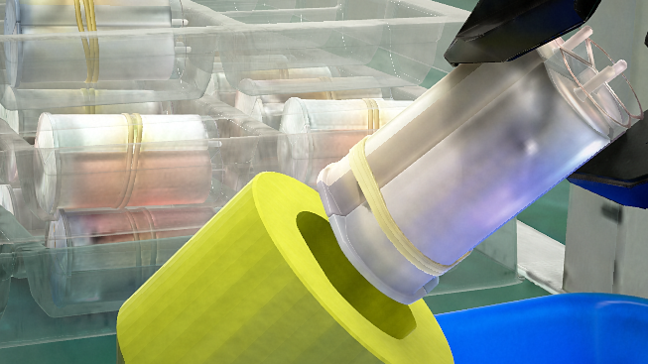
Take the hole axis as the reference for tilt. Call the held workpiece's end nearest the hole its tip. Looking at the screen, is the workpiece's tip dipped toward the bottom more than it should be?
No
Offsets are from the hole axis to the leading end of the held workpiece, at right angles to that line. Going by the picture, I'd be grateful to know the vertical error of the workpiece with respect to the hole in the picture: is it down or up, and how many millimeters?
Up, 3.9 mm
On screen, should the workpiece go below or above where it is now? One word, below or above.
below
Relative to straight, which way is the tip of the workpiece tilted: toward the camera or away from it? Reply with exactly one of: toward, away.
away
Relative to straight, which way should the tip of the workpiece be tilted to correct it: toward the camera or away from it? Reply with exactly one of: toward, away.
toward
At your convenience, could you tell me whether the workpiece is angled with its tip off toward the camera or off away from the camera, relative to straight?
Away
